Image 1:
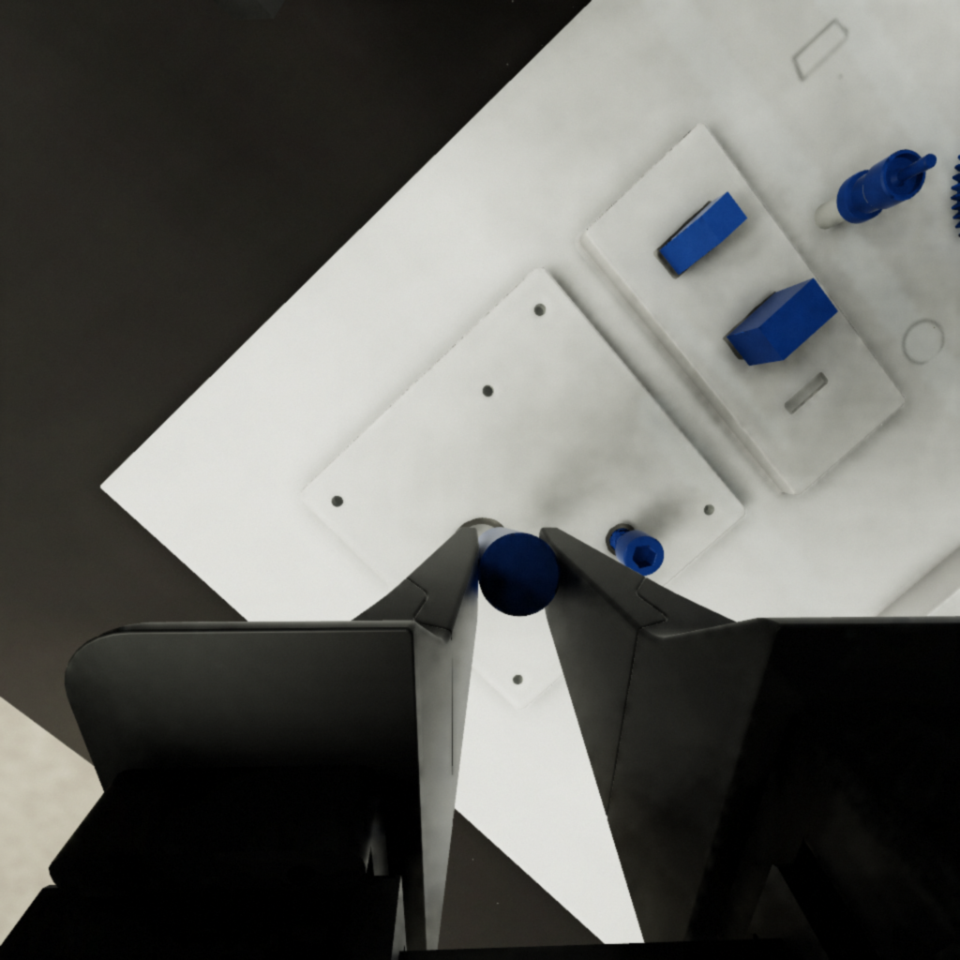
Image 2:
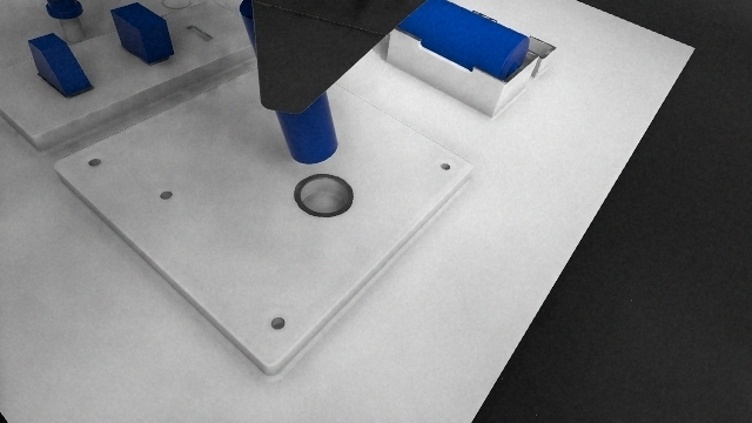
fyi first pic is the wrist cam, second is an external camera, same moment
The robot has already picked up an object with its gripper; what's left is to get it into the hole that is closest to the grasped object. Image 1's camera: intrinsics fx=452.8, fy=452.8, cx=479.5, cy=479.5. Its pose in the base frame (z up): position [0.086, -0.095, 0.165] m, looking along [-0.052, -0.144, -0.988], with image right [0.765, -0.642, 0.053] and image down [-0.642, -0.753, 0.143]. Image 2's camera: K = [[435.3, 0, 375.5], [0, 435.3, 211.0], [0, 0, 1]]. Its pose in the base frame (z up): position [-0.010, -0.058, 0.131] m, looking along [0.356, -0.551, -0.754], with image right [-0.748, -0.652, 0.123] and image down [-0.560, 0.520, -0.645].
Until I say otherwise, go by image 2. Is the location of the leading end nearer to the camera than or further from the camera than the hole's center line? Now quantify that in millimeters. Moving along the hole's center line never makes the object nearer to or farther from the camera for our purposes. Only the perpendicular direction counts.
4 mm further
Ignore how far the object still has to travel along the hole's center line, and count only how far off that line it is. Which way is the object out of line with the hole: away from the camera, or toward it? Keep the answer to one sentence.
It is out of line away from the camera.
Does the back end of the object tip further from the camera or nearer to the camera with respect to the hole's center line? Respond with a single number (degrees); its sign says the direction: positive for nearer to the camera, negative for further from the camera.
2
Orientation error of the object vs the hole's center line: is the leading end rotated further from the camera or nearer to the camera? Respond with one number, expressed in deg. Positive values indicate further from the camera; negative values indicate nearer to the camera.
2
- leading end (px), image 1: (499, 554)
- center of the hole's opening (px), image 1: (481, 548)
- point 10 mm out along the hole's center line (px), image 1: (483, 557)
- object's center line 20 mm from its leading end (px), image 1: (505, 560)
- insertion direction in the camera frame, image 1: [-0.05, -0.14, 0.99]
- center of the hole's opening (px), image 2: (324, 194)
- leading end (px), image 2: (313, 147)
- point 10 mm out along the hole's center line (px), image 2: (325, 174)
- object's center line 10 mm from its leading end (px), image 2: (307, 124)
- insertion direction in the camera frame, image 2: [-0.12, 0.64, 0.75]
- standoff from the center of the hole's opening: 19 mm
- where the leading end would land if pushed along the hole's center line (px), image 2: (313, 186)
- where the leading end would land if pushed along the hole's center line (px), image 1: (494, 537)
